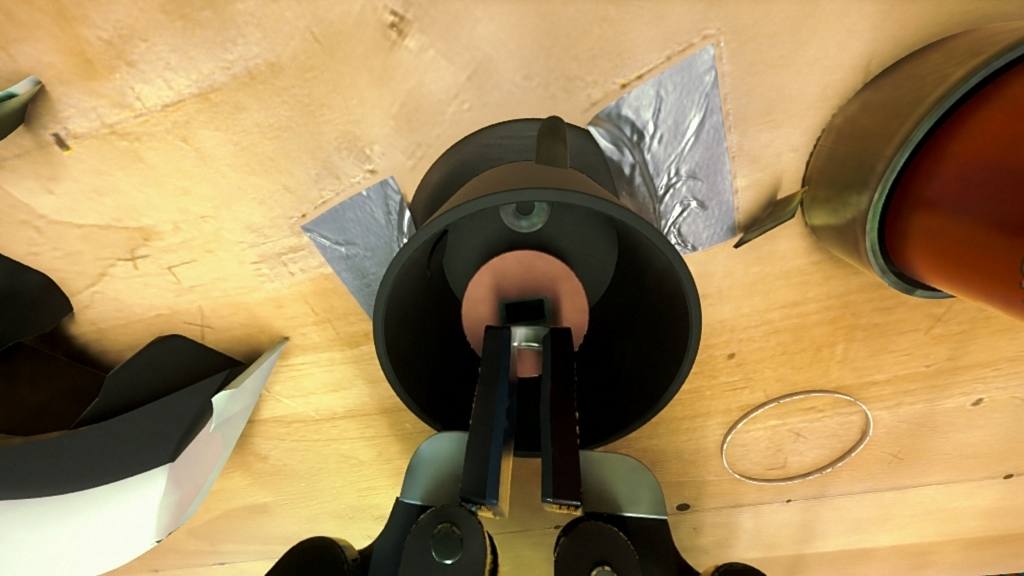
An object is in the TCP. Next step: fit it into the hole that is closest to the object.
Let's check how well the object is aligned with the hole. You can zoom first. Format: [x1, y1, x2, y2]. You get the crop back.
[430, 270, 570, 410]
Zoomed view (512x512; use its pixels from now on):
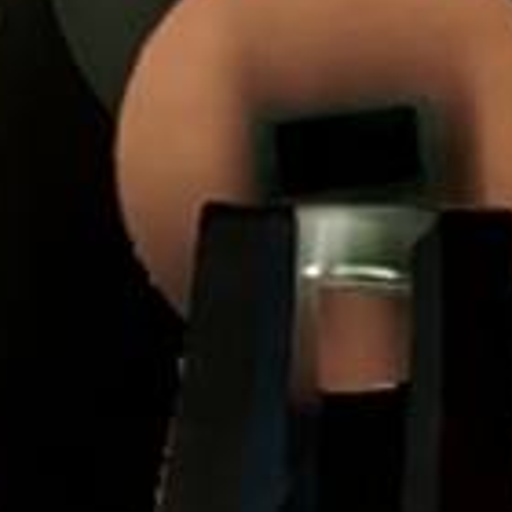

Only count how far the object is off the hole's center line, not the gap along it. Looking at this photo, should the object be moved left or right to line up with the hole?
It should be moved left.

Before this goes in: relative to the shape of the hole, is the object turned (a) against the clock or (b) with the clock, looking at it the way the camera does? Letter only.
b

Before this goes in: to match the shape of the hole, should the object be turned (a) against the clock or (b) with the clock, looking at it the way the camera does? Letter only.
a

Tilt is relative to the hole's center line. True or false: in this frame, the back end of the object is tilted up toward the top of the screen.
True

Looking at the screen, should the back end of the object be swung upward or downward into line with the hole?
downward

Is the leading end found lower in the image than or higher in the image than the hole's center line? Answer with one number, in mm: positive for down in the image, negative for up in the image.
9

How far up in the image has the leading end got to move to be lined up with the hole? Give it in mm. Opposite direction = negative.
9
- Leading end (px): (378, 264)
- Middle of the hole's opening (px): (345, 158)
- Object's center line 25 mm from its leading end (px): (365, 242)
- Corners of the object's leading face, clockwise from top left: (326, 233), (433, 239), (432, 296), (323, 290)
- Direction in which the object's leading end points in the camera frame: [0.10, 0.22, 0.97]

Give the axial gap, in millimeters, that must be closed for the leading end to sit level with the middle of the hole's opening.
Hard to tell when looking along the axis: probably 0 to 9 mm. A look from the side would settle it.
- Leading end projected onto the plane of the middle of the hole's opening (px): (377, 253)
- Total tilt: 12.9 degrees
